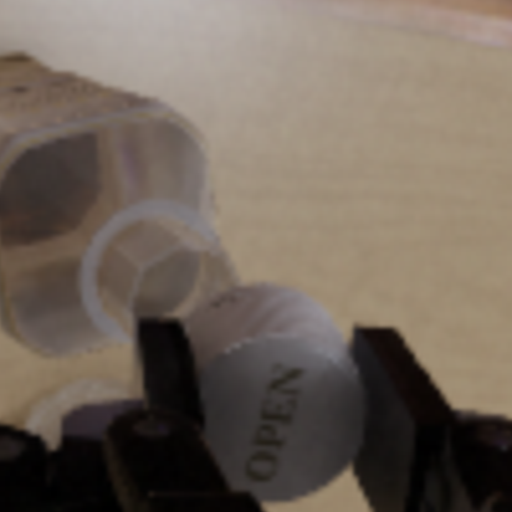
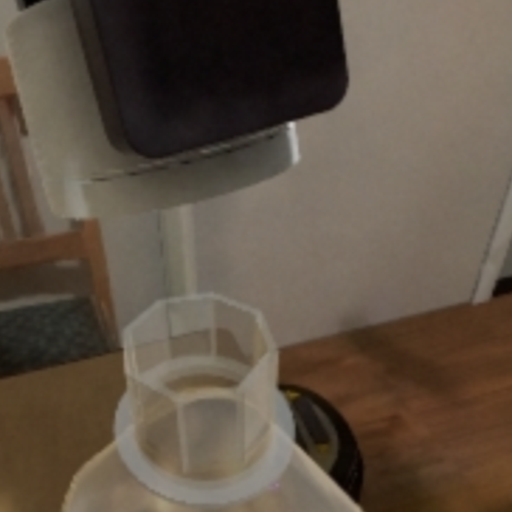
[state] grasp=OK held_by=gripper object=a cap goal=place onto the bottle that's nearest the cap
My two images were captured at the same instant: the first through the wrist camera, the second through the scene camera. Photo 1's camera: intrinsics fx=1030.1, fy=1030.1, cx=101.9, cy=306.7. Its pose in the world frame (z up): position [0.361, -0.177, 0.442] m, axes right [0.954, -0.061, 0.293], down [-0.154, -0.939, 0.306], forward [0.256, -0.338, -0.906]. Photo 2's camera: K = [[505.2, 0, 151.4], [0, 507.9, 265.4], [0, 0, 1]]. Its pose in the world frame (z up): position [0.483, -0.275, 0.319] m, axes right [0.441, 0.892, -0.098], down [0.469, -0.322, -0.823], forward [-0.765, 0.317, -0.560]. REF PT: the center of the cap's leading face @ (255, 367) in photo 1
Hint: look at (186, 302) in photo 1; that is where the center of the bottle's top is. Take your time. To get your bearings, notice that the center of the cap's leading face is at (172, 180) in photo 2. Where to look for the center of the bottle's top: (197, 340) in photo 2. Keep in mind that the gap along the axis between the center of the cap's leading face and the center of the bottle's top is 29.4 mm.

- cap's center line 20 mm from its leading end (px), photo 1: (273, 419)
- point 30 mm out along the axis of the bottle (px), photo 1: (250, 355)
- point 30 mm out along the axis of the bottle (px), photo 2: (186, 168)
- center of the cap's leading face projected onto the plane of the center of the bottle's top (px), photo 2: (186, 351)
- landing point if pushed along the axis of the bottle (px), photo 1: (192, 314)

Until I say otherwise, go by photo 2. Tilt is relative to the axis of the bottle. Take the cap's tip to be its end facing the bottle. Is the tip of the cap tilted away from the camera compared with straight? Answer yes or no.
no

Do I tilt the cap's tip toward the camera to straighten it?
No.

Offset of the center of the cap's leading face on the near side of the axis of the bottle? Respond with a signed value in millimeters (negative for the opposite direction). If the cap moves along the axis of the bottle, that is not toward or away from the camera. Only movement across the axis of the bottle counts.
2.3

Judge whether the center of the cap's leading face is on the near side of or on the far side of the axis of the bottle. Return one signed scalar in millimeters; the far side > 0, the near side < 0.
-2.3

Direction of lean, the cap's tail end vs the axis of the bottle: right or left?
left

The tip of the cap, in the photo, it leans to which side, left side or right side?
right

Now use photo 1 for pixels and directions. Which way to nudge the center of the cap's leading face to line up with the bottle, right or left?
left
